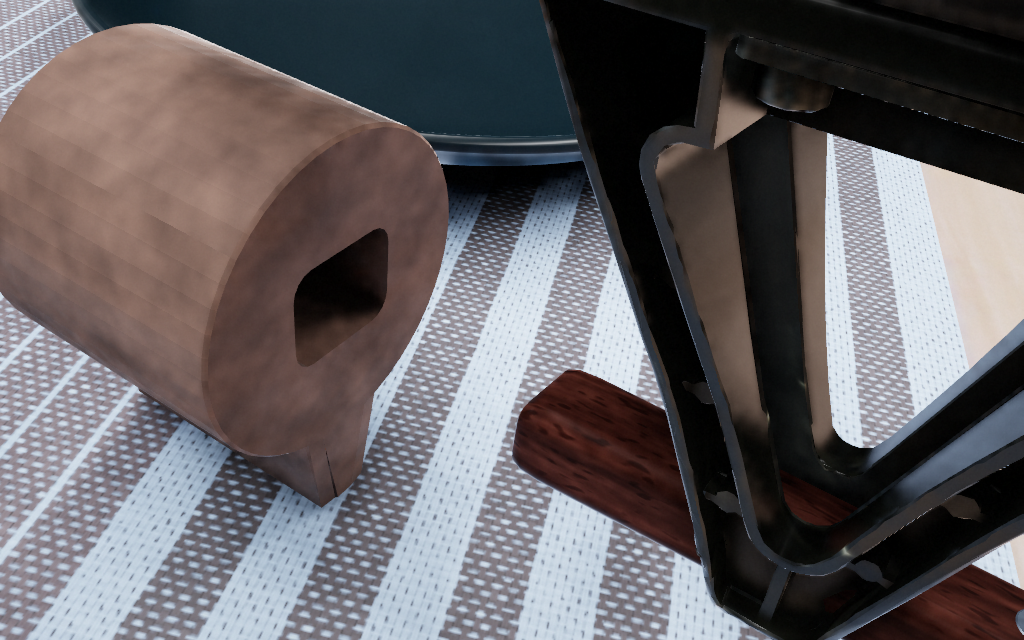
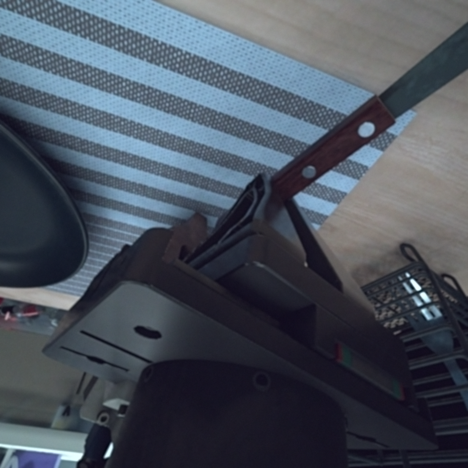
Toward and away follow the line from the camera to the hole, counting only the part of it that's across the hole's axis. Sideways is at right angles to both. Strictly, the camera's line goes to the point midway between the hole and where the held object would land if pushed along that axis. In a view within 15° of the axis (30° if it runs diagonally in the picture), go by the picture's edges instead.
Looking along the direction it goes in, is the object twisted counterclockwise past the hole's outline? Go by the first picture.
No.
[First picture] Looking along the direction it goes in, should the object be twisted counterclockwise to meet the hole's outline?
Yes.
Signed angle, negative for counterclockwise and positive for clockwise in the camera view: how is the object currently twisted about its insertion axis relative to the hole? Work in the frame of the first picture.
7°
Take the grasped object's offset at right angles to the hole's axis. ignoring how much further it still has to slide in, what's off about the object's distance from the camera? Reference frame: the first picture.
it's too far
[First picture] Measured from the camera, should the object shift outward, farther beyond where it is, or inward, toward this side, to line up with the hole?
Inward
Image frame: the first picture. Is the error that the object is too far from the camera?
Yes
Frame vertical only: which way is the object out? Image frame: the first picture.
Toward the bottom
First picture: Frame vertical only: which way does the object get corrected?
Toward the top
